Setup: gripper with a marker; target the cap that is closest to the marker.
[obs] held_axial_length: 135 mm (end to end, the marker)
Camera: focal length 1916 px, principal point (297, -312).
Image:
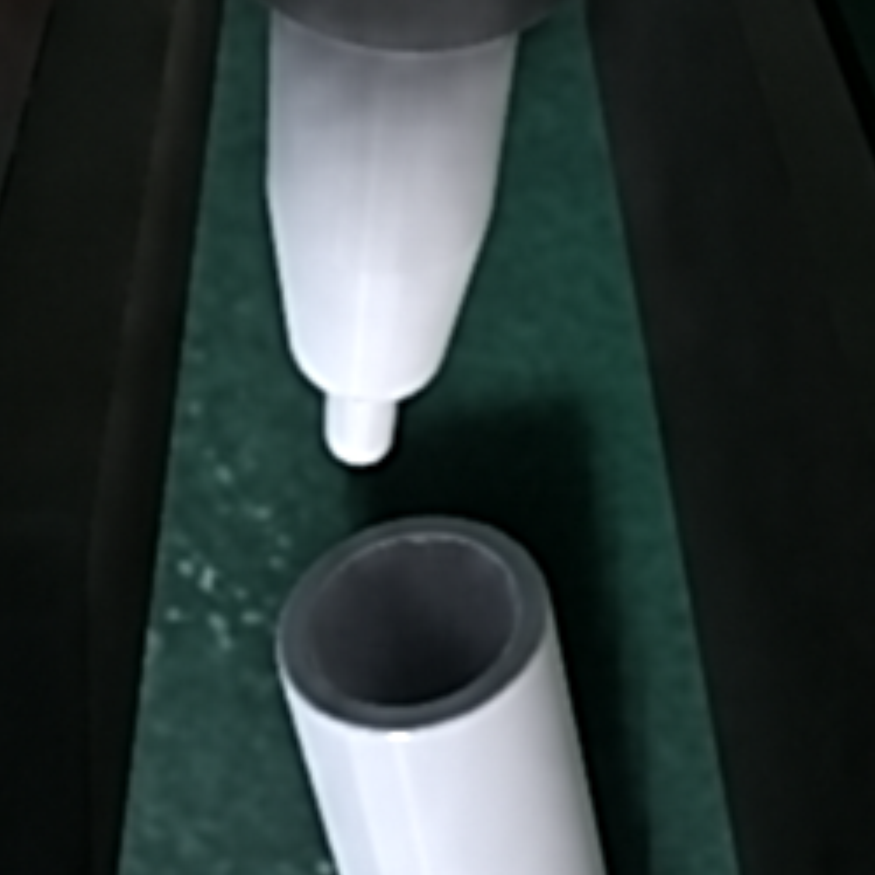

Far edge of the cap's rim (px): (392, 541)

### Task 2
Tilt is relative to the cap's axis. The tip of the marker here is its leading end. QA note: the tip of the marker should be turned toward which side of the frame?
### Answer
Right

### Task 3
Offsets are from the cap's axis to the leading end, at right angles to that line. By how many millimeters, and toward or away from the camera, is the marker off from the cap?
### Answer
3.1 mm toward the camera.

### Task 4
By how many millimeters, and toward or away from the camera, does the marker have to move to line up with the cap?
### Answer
3.1 mm away from the camera.
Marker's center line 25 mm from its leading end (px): (390, 69)

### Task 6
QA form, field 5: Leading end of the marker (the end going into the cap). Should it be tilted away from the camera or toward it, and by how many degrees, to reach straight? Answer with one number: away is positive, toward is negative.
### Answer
-15°

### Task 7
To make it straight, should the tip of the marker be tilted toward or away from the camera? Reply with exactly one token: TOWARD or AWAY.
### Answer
TOWARD
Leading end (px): (357, 450)
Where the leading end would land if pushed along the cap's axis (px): (410, 664)
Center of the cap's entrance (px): (411, 616)
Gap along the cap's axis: 13.6 mm
